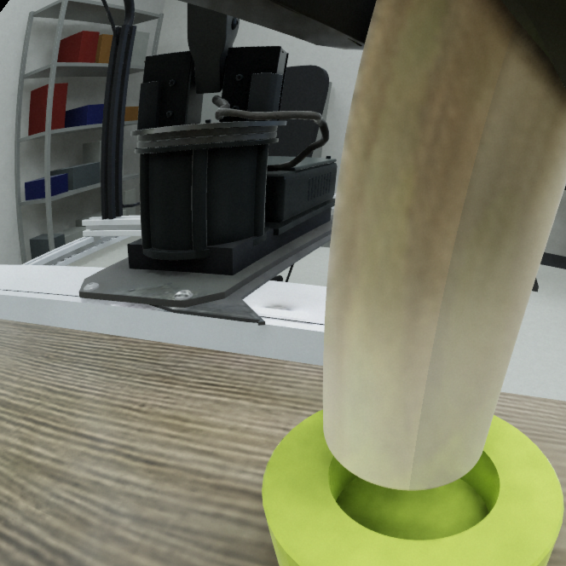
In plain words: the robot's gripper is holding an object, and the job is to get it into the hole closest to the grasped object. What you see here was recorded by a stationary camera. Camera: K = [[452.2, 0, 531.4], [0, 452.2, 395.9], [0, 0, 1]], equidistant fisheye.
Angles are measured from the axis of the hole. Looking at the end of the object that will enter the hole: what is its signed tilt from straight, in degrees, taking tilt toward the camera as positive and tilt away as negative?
-6°

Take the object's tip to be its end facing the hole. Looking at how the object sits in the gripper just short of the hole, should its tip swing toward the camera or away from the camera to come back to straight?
Its tip should swing 6° toward the camera.

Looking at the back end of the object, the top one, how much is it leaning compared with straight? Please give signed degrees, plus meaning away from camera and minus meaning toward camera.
-6°

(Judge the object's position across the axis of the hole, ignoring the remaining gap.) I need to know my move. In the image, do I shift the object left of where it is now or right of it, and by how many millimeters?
Right of it, 2.3 mm

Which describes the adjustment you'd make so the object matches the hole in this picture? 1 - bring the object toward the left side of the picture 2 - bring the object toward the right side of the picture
2

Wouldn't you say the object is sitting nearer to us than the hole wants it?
No

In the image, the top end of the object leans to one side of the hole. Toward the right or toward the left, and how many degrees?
Toward the right, 3°

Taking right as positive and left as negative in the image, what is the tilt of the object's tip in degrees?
-3°

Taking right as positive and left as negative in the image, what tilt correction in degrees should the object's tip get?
3°
